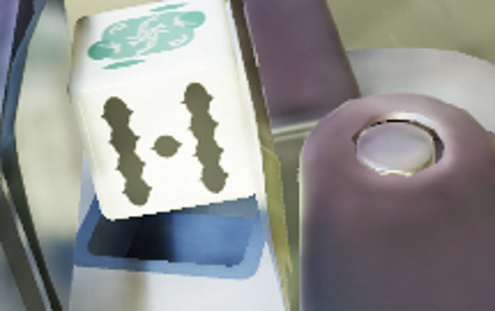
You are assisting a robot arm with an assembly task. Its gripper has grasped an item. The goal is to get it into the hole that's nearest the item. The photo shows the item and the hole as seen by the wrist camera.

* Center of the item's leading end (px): (178, 168)
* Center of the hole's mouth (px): (181, 204)
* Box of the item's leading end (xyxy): [103, 116, 262, 226]
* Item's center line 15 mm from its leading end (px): (151, 42)
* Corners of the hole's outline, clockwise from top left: (130, 151), (273, 157), (241, 267), (82, 254)
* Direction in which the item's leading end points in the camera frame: [0.18, 0.83, 0.52]
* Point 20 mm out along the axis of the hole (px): (150, 50)
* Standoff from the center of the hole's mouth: 5 mm
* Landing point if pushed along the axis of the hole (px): (186, 204)
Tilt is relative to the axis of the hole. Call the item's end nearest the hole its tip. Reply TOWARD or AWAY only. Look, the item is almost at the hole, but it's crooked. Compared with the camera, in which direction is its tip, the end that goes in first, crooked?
TOWARD
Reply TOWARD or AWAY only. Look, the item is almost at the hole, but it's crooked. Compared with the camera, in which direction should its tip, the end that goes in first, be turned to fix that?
AWAY
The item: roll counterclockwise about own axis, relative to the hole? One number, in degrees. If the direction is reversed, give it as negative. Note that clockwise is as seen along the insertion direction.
18
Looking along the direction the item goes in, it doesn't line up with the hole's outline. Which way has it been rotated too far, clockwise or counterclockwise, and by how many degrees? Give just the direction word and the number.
counterclockwise 18
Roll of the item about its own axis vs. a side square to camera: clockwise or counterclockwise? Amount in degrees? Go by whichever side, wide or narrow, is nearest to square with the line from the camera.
Clockwise, 4°
